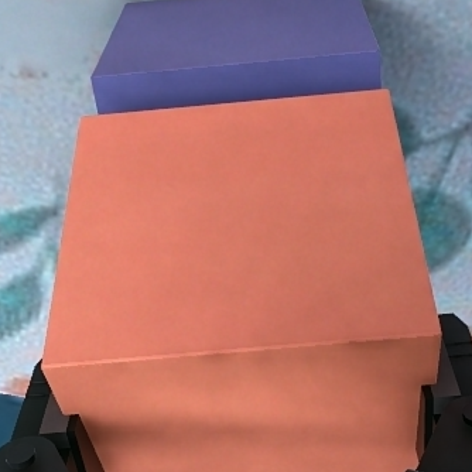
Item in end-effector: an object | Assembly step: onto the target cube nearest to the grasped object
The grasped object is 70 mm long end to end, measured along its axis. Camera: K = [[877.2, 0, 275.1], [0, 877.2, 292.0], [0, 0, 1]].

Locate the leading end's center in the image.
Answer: x=248, y=213

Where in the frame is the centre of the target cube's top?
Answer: x=249, y=195

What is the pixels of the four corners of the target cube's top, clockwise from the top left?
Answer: x=89, y=75, x=381, y=48, x=386, y=297, x=139, y=317

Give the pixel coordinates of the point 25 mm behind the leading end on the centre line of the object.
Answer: x=251, y=286

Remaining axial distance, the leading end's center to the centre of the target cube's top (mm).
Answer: 10 mm

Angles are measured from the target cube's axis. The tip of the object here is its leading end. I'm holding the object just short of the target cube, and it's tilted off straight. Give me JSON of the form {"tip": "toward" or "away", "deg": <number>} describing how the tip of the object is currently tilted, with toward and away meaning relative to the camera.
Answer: {"tip": "toward", "deg": 16}

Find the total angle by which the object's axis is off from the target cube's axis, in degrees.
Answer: 17
